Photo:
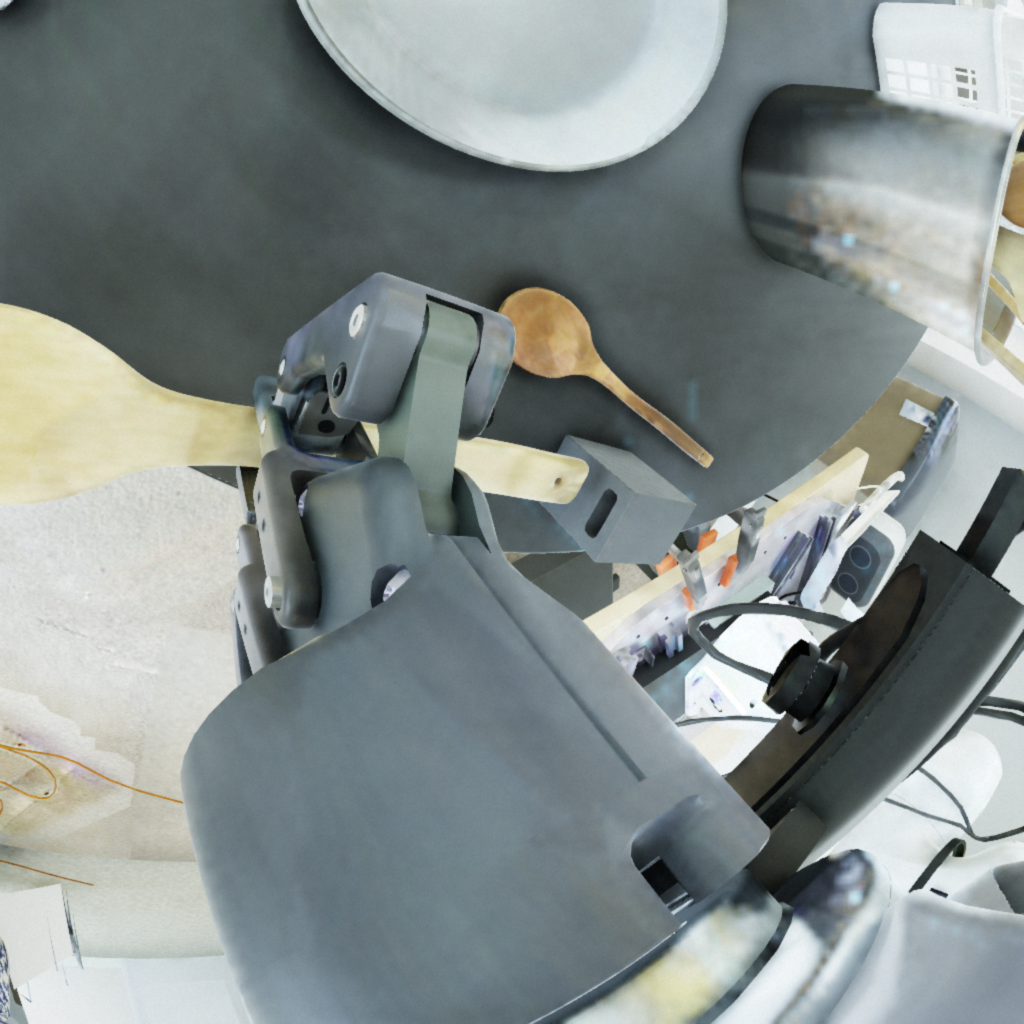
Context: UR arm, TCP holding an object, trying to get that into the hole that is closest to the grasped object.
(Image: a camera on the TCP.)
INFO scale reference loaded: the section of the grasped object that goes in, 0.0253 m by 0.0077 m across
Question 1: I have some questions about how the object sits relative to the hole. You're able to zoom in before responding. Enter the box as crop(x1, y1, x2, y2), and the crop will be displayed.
crop(380, 330, 660, 610)
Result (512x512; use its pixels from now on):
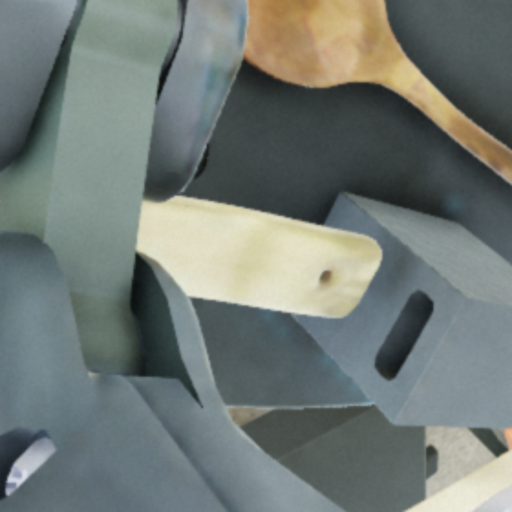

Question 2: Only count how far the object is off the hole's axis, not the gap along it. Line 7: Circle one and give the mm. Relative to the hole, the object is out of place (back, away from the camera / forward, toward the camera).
Back, away from the camera, 4.0 mm

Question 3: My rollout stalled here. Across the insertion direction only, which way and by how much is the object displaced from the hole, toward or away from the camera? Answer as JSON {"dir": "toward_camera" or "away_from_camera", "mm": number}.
{"dir": "away_from_camera", "mm": 4.0}

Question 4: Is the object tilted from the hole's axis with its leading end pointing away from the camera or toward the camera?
away

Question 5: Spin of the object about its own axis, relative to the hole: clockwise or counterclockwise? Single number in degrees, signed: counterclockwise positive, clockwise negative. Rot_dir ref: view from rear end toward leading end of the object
-1
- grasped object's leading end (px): (364, 279)
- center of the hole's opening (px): (403, 335)
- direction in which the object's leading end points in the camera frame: [0.73, 0.05, 0.68]
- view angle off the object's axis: 40 degrees
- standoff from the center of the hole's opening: 1.51 cm
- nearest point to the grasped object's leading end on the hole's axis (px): (366, 330)
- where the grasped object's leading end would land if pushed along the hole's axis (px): (400, 286)
